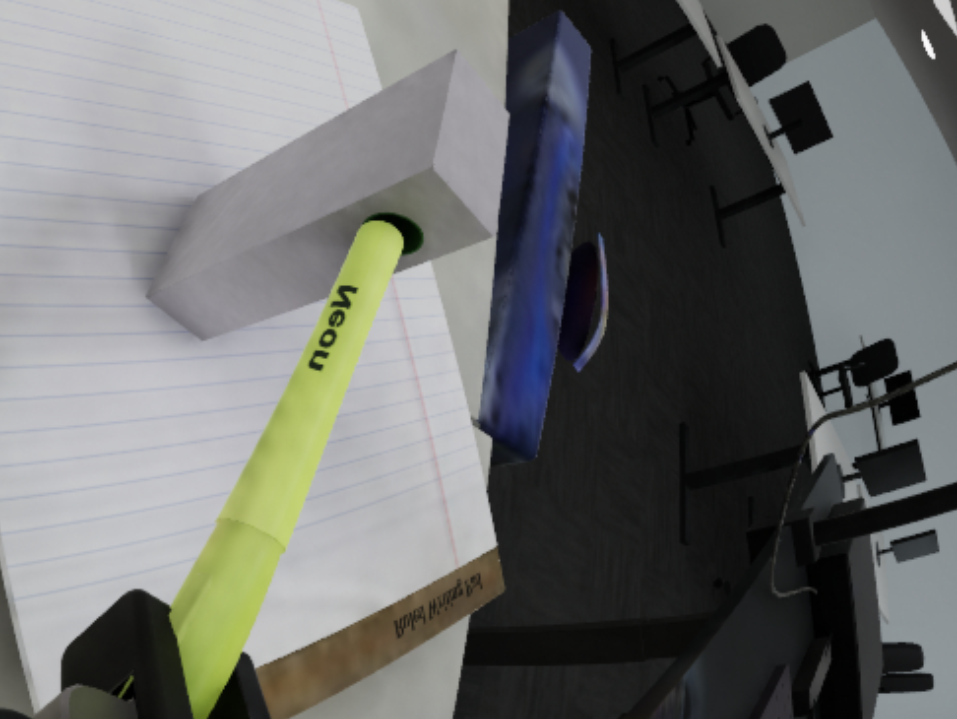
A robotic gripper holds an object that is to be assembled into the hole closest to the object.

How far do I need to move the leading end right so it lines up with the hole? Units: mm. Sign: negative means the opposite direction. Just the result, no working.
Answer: 2.1

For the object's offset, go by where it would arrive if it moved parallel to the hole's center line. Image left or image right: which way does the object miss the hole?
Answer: Image left

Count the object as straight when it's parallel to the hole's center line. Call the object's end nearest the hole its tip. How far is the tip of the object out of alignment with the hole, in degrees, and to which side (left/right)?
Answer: 6 degrees, right

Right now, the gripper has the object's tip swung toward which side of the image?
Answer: Right

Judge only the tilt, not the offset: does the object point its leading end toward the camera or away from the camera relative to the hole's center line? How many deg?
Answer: away, 1°

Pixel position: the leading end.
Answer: [383, 233]

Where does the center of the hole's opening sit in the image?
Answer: [392, 234]

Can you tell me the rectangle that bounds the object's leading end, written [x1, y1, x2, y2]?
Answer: [361, 216, 405, 249]

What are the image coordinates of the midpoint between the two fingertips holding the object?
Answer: [152, 656]

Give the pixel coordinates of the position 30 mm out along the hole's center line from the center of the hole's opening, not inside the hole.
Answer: [364, 339]

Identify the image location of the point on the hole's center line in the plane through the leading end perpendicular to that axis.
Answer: [390, 241]

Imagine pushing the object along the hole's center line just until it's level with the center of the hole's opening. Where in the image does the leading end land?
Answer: [385, 226]
